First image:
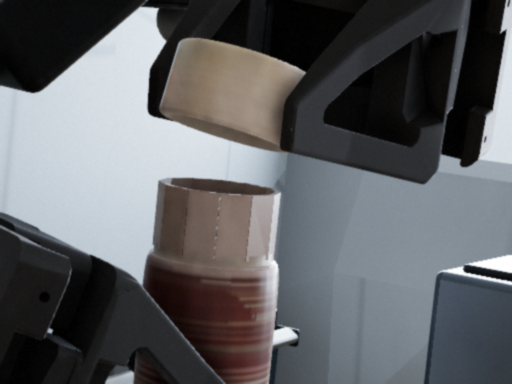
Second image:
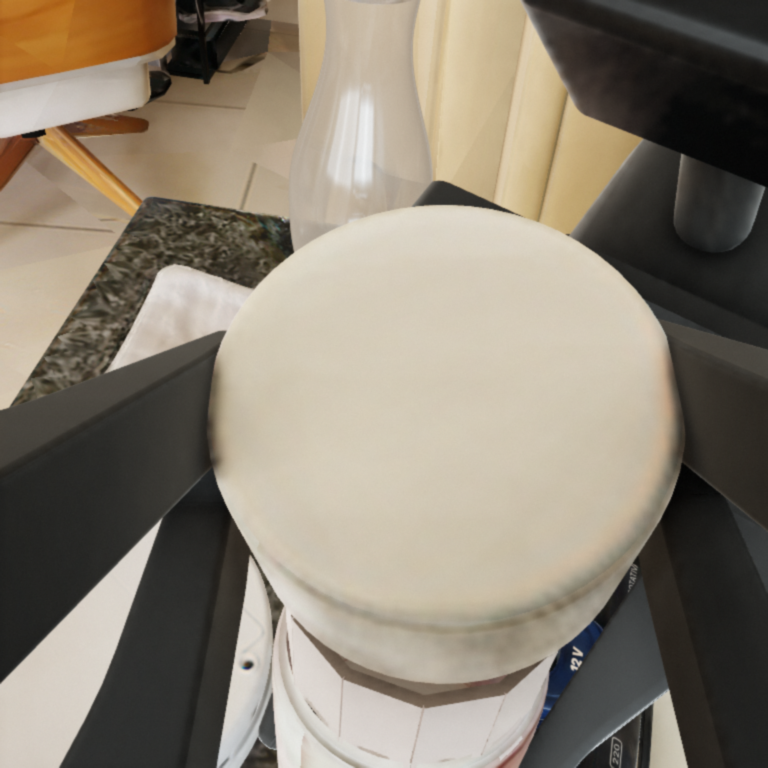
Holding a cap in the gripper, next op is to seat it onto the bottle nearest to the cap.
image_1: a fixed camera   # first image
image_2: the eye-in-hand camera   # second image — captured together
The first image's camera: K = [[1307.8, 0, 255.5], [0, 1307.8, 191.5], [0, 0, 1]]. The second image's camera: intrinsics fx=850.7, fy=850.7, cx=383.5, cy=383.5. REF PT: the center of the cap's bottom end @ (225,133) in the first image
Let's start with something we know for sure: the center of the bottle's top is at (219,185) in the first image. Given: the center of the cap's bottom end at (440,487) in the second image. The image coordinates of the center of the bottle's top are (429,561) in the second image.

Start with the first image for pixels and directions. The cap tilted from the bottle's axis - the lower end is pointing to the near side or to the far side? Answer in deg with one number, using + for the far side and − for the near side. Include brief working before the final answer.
If it were straight, the cap would be seen about 86° from end-on
It's seen about 95° from end-on
Its tail end leans 95 - 86 = 9° to the far side, so its lower end points to the near side
So: -9
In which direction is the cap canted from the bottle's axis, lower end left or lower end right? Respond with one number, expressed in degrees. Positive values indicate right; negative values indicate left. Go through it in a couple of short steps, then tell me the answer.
Lower end at (225,133)
20 mm back along its center line: (246,65)
If it were straight, that would be at (232,62)
The difference has a component of 14.4 px right
At about 3.59 px/mm, that's 14.4 / 3.59 = 4.0 mm
Its tail end leans asin(4.0 / 20) = 12° that way, so its lower end points left
So: -12
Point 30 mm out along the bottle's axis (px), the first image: (229,79)
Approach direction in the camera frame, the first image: [-0.09, 0.99, 0.12]
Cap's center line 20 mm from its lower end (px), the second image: (442,395)
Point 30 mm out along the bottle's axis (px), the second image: (464,389)
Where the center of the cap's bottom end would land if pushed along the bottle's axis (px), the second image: (426,561)
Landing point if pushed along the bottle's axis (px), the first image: (221,186)
